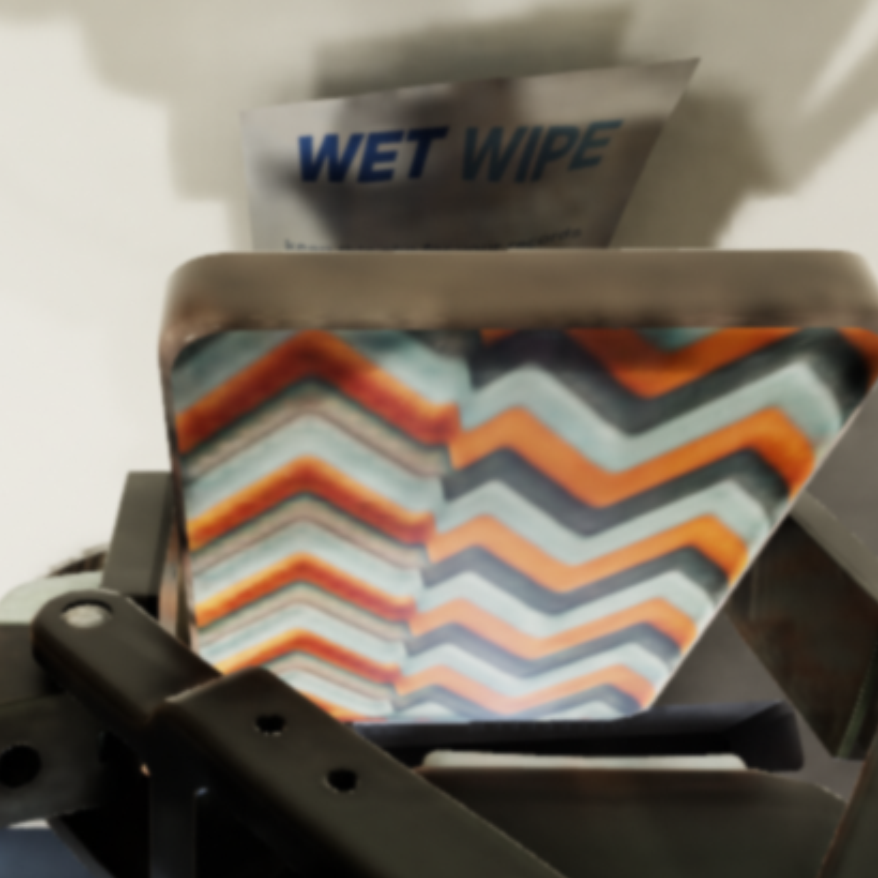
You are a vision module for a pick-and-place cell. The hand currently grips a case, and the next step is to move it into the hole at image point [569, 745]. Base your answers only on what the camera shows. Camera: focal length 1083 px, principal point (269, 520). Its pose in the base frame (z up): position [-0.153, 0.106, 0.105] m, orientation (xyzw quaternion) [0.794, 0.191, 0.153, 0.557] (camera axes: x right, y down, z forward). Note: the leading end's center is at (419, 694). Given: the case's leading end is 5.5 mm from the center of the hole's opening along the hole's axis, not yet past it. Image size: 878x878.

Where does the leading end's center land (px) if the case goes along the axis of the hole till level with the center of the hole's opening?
(418, 699)
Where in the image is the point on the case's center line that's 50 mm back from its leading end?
(460, 547)
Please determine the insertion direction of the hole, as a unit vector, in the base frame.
[0.56, -0.83, 0.00]
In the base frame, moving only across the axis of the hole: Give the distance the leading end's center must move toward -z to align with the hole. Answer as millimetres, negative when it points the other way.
-9.8
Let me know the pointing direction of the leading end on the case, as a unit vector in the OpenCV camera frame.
[-0.01, 0.56, 0.83]
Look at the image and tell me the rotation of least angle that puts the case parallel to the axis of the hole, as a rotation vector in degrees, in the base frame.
[12, 8, 6]
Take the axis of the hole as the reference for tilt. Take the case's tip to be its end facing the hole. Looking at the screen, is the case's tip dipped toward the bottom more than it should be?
Yes
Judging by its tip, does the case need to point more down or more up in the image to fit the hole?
up
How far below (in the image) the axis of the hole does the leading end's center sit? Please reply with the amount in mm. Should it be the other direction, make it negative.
-9.0
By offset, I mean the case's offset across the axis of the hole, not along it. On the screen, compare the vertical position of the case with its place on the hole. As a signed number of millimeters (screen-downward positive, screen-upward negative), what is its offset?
-9.0 mm
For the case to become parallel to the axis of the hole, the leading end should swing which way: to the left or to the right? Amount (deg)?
right, 6°
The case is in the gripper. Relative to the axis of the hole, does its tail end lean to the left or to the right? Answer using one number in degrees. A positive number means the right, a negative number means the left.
6
